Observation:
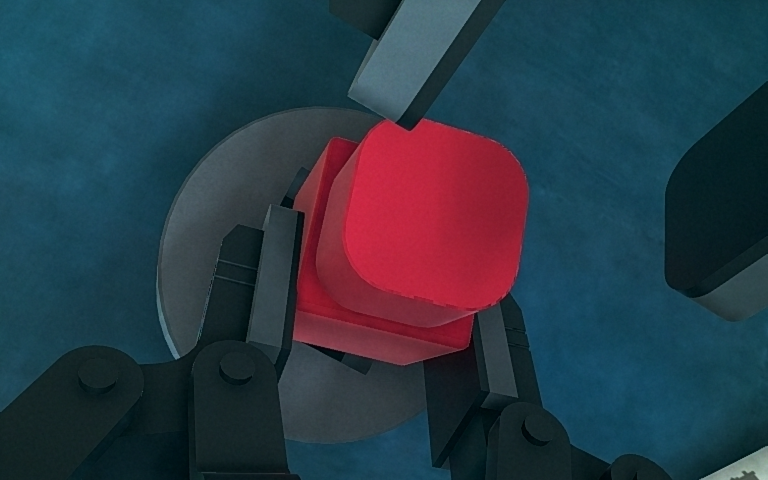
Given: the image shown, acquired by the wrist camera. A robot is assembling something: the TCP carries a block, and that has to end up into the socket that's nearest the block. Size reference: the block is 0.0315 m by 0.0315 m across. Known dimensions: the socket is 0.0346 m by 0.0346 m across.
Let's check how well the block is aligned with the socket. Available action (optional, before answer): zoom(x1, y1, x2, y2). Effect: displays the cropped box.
zoom(80, 30, 530, 480)
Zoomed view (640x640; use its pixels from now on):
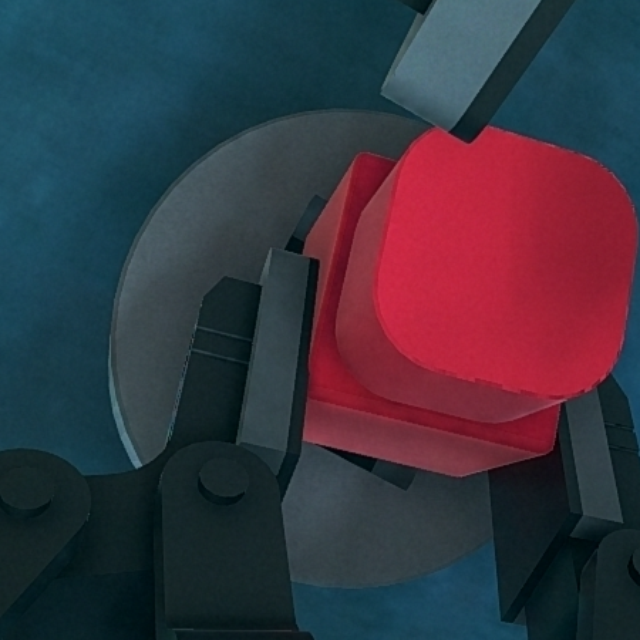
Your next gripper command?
Tilt the block's tail end 5° down in the image, pivoting on its leading end. Turn it 14° clockwise, as seen from its tail end. Shift the block 3 mm left and 2 mm up in the image. Then guide it straight in.
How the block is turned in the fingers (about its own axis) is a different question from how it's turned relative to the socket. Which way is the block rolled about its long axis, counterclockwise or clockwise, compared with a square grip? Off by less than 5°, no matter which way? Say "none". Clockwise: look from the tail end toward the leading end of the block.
none
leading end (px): x=385, y=354
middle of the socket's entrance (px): x=360, y=341
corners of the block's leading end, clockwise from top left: x=307, y=230, x=499, y=283, x=464, y=479, x=260, y=431
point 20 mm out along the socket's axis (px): x=390, y=328
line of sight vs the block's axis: 17°
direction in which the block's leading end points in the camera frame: [-0.27, 0.22, 0.94]
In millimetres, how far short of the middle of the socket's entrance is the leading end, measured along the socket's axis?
Unclear from nearly end-on: probably 0 to 18 mm. A look from the side would settle it.
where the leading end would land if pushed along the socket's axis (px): x=376, y=357
